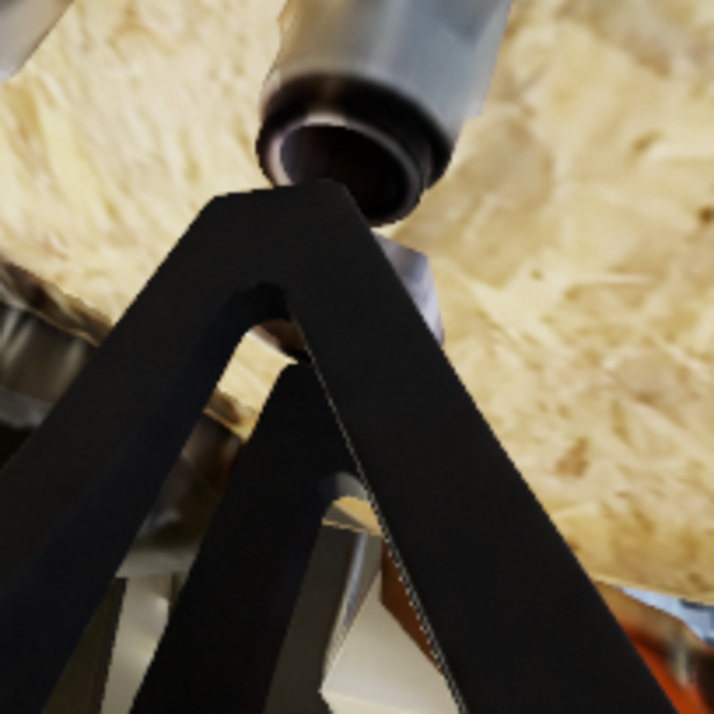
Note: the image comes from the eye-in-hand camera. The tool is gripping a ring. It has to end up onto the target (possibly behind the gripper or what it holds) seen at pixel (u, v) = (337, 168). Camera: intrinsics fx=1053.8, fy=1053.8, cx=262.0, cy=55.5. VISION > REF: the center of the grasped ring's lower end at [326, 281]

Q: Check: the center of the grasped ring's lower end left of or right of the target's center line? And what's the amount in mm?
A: right, 3.6 mm

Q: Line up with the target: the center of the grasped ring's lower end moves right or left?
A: left

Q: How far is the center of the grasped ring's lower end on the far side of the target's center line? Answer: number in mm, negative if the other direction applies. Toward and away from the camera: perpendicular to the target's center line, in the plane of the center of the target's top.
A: 2.4

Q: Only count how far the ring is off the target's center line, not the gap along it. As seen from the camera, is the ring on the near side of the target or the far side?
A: far

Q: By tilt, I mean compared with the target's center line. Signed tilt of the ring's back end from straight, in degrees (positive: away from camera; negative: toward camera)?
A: +3.0°

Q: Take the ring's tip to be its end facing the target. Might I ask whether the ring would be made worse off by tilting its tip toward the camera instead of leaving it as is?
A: Yes
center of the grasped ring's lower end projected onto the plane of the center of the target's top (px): [360, 191]
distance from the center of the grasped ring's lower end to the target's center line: 4.3 mm
